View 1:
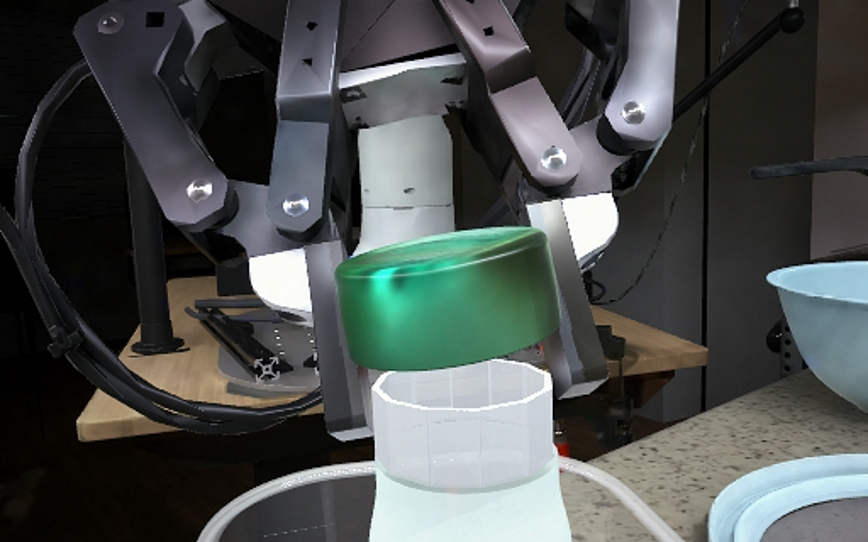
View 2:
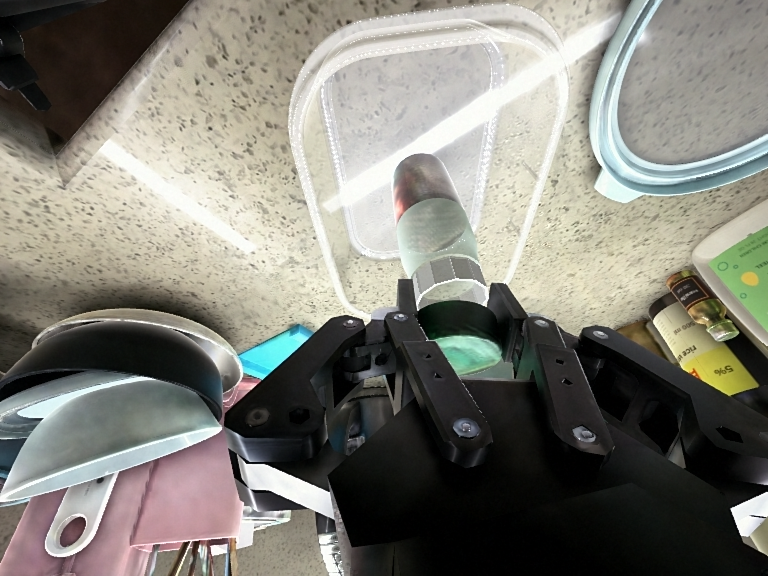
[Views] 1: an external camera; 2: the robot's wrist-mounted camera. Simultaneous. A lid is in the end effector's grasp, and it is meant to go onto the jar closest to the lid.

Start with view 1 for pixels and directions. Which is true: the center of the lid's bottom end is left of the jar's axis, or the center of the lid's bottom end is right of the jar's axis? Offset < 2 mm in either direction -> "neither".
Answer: neither
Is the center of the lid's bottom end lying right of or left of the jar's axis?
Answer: left
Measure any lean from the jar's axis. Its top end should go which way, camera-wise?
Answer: Away from the camera.
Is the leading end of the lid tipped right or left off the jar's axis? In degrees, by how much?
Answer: 8 degrees right
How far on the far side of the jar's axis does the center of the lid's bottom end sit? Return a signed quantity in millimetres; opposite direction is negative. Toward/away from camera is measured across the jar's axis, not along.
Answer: -3.9
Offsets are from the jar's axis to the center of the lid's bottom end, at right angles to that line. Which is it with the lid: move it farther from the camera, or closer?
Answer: Move it farther from the camera, 3.9 mm.
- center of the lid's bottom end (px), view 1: [454, 335]
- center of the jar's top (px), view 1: [462, 381]
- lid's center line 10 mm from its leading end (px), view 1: [445, 284]
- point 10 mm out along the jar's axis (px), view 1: [460, 332]
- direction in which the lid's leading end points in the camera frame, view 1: [0.17, 0.97, 0.16]
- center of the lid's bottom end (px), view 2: [451, 325]
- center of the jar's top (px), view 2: [451, 302]
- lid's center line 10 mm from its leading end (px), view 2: [453, 343]
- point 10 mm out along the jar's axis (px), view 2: [456, 319]
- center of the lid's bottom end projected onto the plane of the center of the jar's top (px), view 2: [447, 307]
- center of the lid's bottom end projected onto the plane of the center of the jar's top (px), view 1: [456, 387]
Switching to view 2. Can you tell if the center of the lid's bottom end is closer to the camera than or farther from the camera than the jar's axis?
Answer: farther
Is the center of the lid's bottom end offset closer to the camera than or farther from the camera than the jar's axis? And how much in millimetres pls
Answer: 3.1 mm farther
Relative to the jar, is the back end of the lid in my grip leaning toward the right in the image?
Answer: No
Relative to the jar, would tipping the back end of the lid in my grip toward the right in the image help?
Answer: Yes
